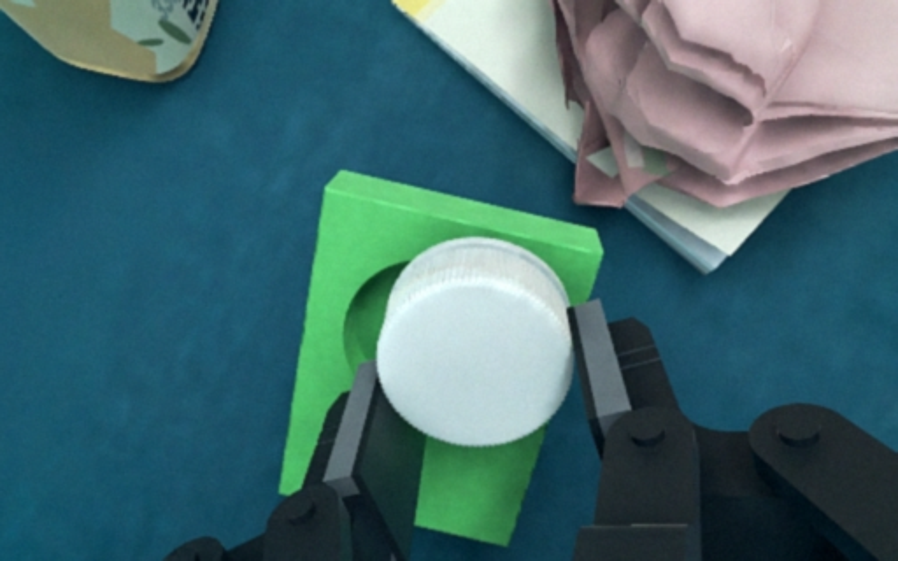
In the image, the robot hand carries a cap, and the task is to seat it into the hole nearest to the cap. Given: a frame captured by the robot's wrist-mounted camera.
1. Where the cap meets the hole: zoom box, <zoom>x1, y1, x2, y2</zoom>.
<zoom>170, 21, 710, 561</zoom>
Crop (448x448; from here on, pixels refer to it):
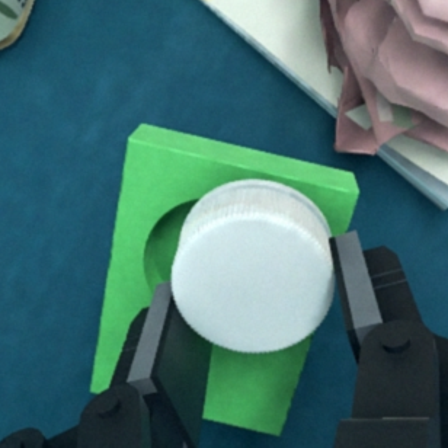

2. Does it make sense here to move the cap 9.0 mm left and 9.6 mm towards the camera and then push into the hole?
No. That move goes the wrong way. Tilt the cap's rear end 2° towards the camera, pivoting on its leading end. Move the cap 9.0 mm left and 9.6 mm away from the camera. Then slide it straight in.

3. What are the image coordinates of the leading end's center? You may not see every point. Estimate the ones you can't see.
(255, 250)

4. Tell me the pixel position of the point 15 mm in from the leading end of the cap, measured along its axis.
(252, 281)

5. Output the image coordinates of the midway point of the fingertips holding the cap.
(267, 301)

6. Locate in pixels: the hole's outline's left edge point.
(142, 253)

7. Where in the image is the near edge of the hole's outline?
(227, 198)

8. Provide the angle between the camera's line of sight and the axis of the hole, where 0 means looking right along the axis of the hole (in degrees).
28°

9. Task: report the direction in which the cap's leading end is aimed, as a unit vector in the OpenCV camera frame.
[0.08, -0.42, 0.91]

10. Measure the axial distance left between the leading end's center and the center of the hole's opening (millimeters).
5.6 mm

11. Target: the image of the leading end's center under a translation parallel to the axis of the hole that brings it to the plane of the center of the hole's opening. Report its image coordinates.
(256, 240)

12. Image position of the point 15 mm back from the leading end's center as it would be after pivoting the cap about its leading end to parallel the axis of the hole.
(252, 279)
